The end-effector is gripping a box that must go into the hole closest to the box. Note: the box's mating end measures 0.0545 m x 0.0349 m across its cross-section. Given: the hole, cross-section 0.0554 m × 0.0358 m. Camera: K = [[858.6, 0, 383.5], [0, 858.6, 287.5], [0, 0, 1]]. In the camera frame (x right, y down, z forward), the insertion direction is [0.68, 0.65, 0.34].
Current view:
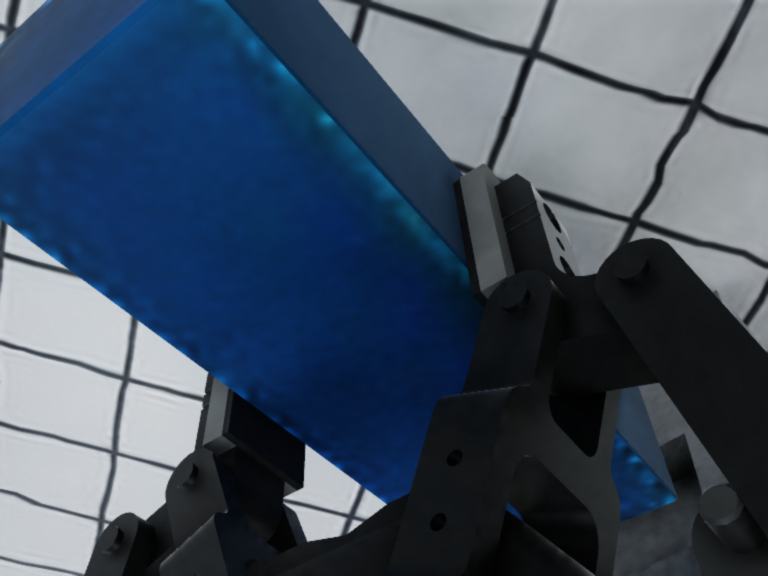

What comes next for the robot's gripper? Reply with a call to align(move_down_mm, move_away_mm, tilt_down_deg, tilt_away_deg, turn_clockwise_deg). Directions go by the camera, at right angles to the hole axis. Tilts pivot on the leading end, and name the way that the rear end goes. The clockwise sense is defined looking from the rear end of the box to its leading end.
align(0.1, 0.2, 0, 15, 0)
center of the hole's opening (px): [607, 526]
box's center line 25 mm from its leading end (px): [513, 437]
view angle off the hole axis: 49°
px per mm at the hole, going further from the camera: 2.6
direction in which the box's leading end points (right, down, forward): [0.59, 0.57, 0.57]
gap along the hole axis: 20.0 mm
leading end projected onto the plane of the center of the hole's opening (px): [607, 526]
